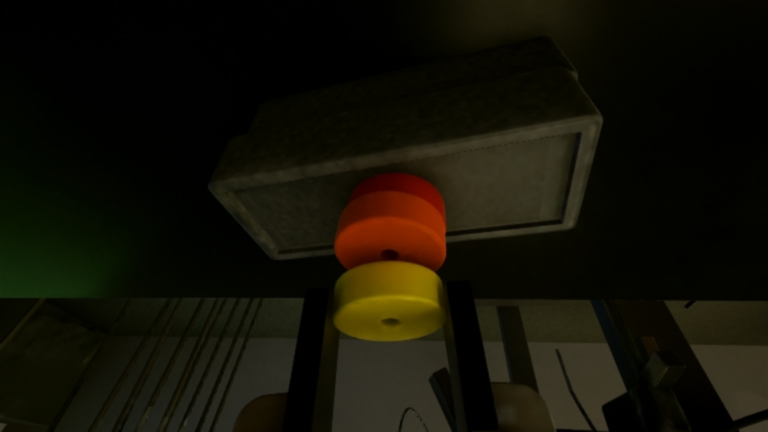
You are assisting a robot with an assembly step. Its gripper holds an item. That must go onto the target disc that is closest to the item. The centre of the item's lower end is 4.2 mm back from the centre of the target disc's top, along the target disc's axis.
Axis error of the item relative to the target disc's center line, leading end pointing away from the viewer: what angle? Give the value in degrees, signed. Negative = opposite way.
-2
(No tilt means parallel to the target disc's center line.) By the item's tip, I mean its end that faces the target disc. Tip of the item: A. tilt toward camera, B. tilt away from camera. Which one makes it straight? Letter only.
B
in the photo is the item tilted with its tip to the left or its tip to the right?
left
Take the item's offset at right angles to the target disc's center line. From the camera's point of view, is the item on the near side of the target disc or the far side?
The far side.
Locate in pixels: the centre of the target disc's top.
[389, 256]
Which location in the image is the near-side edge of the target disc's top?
[391, 219]
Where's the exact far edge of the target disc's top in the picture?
[387, 285]
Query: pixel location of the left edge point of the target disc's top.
[333, 252]
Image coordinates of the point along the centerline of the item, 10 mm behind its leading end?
[389, 318]
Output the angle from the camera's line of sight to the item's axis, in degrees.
63
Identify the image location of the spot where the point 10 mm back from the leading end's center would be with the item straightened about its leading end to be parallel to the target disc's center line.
[386, 317]
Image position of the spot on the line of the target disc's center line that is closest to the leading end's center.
[388, 268]
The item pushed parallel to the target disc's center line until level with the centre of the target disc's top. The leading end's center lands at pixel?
[389, 276]
